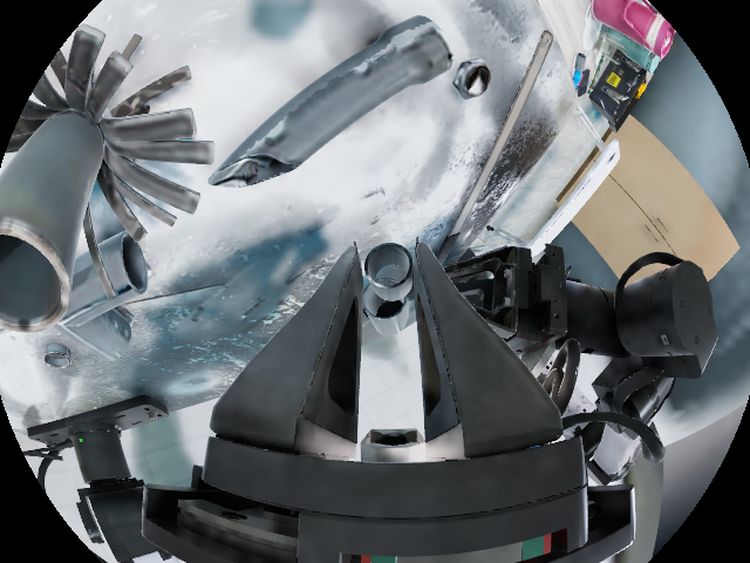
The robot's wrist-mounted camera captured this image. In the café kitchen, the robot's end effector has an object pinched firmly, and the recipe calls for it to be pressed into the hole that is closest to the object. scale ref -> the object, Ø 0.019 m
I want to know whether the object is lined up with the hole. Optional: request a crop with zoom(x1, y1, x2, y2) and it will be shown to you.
zoom(360, 210, 480, 330)
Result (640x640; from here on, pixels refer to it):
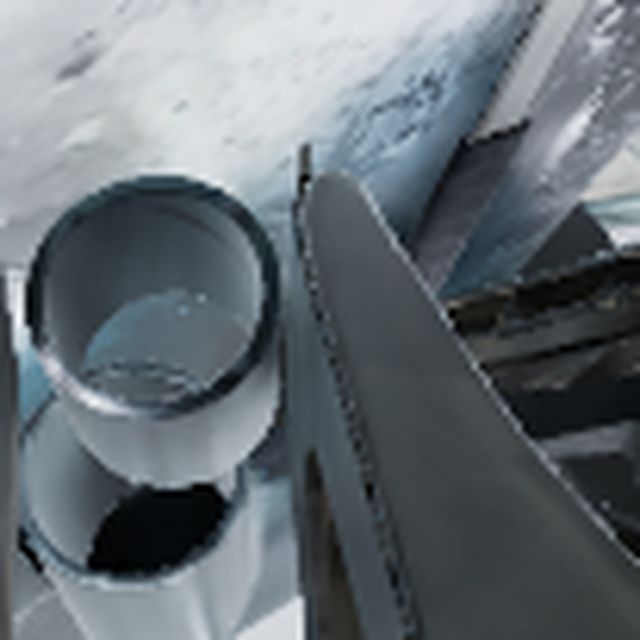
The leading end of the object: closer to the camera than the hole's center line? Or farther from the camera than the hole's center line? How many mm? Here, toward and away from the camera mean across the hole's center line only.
Closer, 7 mm
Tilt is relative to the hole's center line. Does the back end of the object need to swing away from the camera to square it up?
Yes
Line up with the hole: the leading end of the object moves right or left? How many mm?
Left, 6 mm
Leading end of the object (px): x=172, y=382
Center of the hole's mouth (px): x=129, y=472
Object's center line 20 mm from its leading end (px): x=155, y=309
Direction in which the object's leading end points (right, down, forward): [0.13, 0.27, 0.95]
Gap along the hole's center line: 38 mm
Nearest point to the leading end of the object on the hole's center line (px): x=87, y=334
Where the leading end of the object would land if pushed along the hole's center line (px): x=196, y=513
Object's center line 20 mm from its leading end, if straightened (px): x=153, y=279
